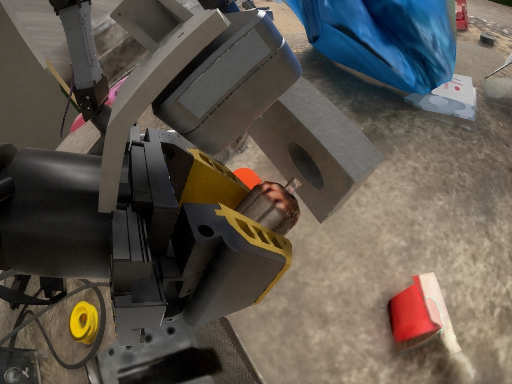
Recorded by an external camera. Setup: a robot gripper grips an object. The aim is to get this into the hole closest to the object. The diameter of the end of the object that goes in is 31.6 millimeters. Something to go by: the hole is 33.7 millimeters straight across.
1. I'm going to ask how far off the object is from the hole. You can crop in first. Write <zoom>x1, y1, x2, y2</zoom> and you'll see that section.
<zoom>210, 120, 350, 260</zoom>
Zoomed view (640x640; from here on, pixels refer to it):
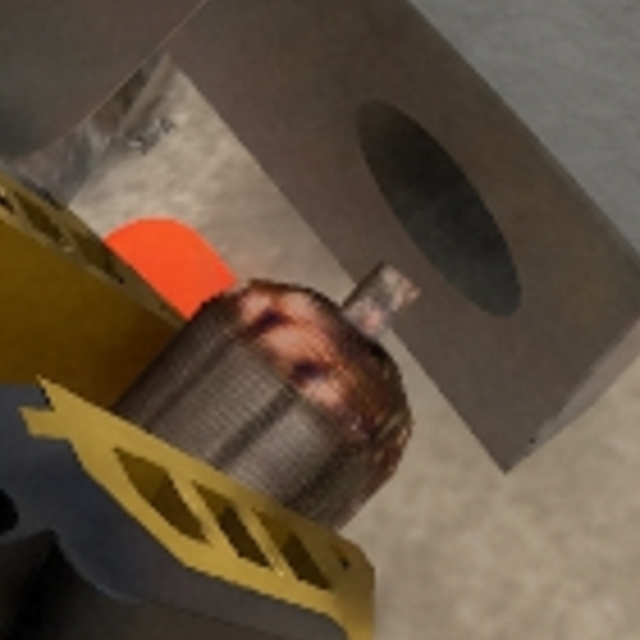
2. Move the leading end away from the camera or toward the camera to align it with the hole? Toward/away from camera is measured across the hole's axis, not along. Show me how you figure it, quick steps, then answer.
Leading end at [402, 274], hole at [434, 209]
Gap along the axis ≈ 7.2 mm
Pushed straight in, it lands at [444, 244]
Its miss has a component of 11.7 px away from the camera
Scale that way ≈ 2.3 px/mm
Offset = 11.7 / 2.3 = 5.1 mm
Final answer: Toward
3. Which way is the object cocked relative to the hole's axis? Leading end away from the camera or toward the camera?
Toward
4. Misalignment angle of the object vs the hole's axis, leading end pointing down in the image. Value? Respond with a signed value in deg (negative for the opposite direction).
-12
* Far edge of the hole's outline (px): [406, 232]
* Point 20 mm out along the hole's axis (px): [310, 297]
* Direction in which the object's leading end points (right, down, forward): [0.66, -0.73, -0.19]
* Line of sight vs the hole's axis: 72°
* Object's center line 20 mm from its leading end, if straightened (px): [279, 361]
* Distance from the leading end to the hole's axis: 6.7 mm
